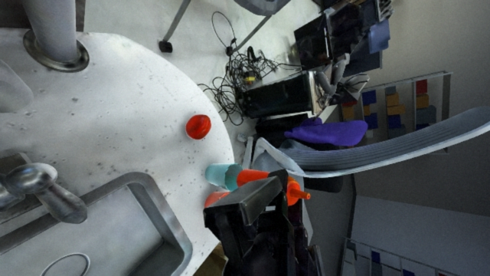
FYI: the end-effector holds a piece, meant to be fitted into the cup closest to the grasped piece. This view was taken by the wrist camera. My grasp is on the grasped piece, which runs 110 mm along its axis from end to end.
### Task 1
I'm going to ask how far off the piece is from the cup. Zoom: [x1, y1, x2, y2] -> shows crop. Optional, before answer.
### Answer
[200, 120, 330, 250]
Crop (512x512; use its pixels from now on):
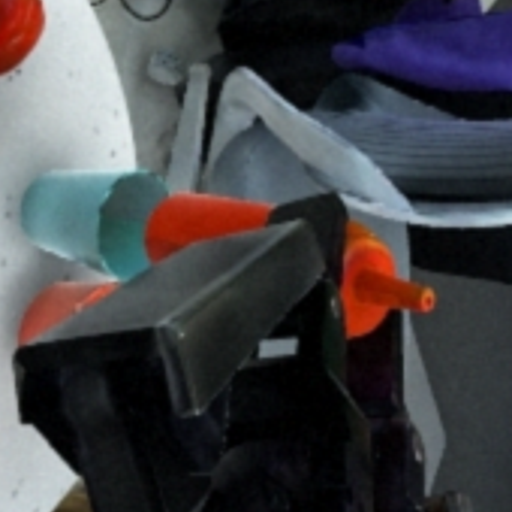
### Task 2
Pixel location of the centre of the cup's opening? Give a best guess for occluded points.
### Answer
(138, 226)
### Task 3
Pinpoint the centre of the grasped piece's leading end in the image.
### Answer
(180, 233)
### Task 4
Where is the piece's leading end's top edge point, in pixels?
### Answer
(190, 192)
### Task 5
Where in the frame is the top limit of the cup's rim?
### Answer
(148, 172)
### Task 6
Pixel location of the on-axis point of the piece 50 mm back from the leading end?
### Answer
(257, 267)
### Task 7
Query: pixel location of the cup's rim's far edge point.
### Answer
(174, 232)
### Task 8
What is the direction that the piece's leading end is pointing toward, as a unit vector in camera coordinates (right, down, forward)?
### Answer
[-0.51, 0.02, 0.86]
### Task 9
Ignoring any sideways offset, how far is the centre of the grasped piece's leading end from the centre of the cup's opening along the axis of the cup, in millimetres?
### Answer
24 mm
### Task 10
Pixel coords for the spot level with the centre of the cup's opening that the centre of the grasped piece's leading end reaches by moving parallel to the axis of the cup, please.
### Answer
(139, 226)
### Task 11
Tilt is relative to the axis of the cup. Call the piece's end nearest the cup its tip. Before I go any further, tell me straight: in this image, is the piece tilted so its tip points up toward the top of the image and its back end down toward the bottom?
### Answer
Yes
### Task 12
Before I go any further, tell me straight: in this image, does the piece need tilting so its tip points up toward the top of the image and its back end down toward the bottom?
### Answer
No
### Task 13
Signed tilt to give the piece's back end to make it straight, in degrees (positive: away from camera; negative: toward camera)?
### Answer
+15°
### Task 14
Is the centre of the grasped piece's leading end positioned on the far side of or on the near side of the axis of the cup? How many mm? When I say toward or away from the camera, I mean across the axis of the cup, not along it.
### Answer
0 mm
